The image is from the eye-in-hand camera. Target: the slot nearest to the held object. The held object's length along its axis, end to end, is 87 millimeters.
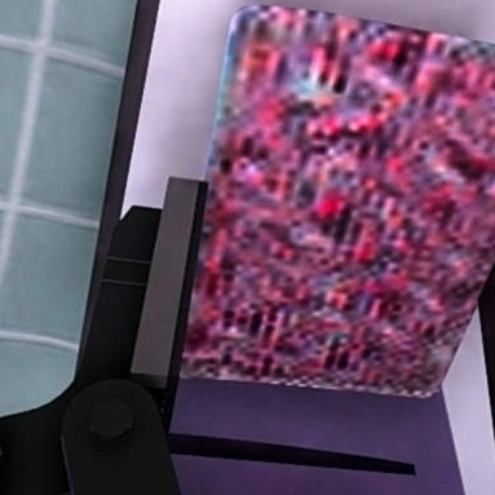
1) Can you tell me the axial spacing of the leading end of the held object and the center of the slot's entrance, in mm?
18.7 mm
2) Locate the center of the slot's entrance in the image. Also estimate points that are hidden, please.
(285, 453)
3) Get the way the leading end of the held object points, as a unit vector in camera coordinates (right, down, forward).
[-0.25, 0.81, 0.54]
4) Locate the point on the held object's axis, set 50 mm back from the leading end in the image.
(362, 209)
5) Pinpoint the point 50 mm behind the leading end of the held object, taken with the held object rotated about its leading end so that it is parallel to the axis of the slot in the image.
(372, 201)
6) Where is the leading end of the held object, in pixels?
(308, 386)
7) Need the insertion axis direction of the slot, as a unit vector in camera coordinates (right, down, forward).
[-0.28, 0.83, 0.48]
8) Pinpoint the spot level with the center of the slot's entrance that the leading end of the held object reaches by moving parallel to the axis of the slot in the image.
(288, 442)
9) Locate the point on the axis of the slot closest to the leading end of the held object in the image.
(304, 397)
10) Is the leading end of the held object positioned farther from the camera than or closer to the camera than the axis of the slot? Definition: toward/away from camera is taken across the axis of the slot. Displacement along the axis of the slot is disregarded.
farther
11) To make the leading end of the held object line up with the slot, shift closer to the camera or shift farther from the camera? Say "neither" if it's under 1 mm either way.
closer
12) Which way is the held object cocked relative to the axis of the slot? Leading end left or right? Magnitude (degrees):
right, 1 deg
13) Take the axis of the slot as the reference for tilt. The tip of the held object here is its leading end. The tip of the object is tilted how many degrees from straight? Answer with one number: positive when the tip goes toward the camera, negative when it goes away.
-4°
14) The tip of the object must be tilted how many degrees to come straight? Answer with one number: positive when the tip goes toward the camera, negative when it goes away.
+4°
